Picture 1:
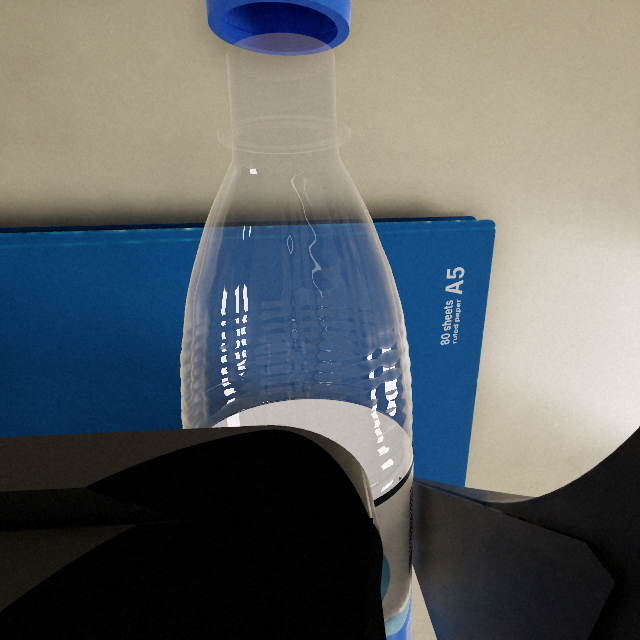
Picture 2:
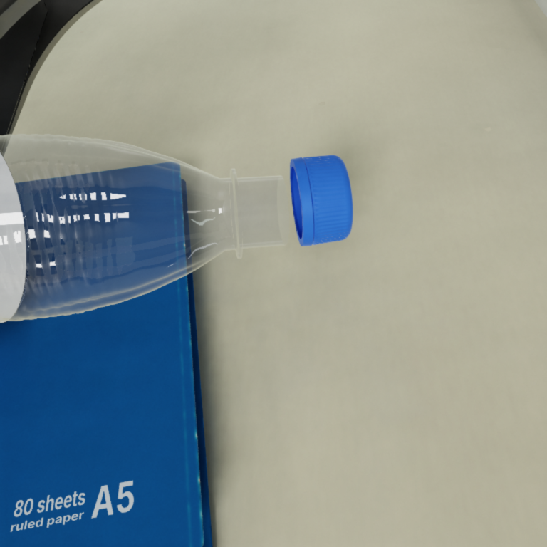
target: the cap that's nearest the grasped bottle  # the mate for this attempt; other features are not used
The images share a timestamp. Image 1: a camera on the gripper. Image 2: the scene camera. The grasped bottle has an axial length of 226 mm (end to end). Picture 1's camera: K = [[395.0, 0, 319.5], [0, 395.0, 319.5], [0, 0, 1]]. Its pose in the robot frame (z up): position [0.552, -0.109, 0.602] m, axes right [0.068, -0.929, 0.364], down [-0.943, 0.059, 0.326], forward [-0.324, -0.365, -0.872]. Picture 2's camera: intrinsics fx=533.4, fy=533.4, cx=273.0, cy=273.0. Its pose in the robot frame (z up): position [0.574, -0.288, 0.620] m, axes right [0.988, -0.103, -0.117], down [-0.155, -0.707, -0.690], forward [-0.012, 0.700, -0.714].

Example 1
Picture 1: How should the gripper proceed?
Swing the grasped bottle's tail end 3° to the left and 5° further from the camera, pivoting on its leading end. Shift the grasped bottle 2 mm nearer to the camera. Then slide it straight in.
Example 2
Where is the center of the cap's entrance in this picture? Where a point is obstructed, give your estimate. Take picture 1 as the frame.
(279, 30)
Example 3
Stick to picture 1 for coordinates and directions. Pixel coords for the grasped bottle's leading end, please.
(281, 59)
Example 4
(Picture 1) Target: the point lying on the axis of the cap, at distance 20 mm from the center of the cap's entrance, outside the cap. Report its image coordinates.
(280, 127)
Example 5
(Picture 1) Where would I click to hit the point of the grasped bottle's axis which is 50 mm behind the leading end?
(292, 273)
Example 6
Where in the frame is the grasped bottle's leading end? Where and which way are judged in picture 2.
(282, 210)
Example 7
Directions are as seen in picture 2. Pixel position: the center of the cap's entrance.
(296, 203)
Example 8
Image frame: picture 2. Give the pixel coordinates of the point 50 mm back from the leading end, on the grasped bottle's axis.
(141, 220)
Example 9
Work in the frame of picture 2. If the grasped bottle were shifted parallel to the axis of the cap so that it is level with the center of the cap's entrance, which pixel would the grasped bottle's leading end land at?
(296, 208)
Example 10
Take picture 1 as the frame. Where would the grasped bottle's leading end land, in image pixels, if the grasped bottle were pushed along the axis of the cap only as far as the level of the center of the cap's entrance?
(281, 34)
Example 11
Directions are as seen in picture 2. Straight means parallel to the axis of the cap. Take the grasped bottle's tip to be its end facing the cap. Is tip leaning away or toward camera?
away
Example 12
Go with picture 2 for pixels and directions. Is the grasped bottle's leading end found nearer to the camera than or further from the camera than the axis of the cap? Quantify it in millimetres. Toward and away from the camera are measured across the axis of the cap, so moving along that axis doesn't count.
Further, 1 mm
